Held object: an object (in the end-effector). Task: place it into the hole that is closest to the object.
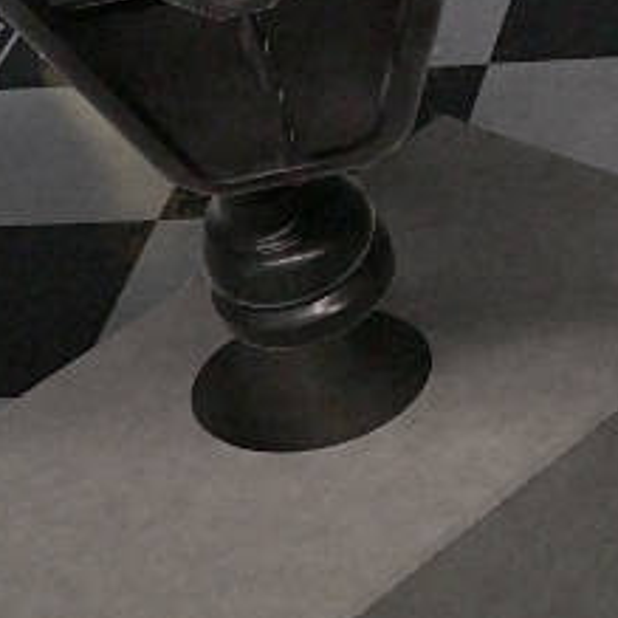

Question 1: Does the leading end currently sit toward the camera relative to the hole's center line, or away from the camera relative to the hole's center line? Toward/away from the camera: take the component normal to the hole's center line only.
Toward
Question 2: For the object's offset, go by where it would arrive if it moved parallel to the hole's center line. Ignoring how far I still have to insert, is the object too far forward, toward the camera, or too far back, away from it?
It's too far forward.
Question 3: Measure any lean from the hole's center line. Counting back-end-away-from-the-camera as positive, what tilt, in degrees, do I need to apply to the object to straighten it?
5 degrees
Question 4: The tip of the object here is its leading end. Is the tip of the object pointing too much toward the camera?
No
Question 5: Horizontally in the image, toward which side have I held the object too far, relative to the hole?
The right.
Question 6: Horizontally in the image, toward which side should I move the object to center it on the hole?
The left.
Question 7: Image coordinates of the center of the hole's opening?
[310, 377]
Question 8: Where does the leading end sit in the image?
[309, 287]
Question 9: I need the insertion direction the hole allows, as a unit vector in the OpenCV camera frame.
[0.18, 0.81, 0.57]
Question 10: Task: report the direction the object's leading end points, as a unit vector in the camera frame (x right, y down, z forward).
[0.30, 0.71, 0.63]
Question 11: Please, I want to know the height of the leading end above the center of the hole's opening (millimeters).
7.7
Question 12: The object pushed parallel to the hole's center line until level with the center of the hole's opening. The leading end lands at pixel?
[331, 382]
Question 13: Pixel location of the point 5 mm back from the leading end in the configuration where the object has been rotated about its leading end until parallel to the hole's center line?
[294, 223]
